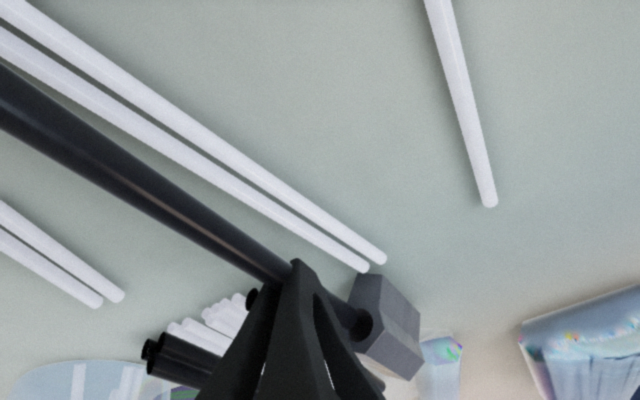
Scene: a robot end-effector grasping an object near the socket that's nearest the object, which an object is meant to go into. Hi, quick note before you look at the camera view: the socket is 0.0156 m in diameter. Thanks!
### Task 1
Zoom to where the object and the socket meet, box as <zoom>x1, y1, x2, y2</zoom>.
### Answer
<zoom>290, 270, 390, 370</zoom>
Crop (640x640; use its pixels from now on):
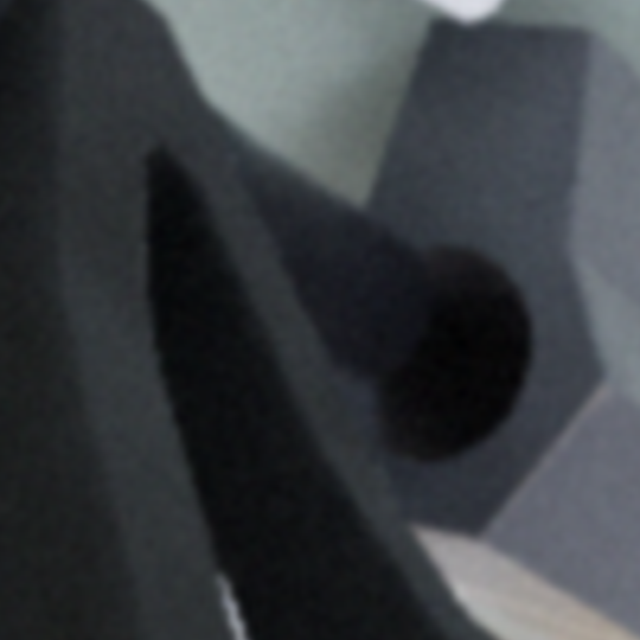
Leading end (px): (364, 305)
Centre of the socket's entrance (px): (432, 351)
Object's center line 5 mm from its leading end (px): (332, 285)
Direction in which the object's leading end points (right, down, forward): [0.51, 0.51, 0.69]
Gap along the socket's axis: 1.2 mm
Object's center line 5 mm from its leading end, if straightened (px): (333, 283)
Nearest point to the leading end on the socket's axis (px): (425, 346)
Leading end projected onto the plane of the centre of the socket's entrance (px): (371, 310)
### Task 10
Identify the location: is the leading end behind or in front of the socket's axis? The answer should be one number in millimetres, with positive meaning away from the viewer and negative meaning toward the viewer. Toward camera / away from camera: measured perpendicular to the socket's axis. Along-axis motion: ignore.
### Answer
6.1
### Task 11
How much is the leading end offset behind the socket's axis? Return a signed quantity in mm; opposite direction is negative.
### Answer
6.1
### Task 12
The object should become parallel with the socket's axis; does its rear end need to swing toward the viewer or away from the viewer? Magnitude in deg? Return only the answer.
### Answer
0.0°
